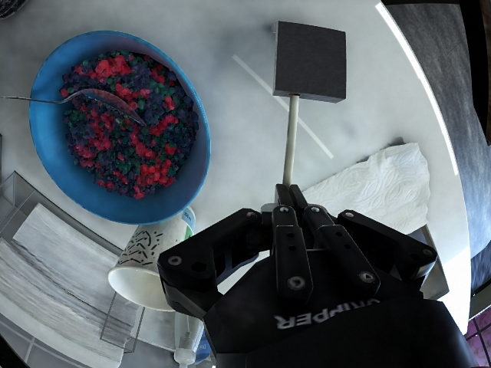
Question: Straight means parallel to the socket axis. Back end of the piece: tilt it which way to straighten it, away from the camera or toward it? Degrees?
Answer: Toward the camera, 14°

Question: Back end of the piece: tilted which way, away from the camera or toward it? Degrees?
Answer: Away from the camera, 14°

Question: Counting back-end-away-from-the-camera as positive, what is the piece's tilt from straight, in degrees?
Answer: 14 degrees
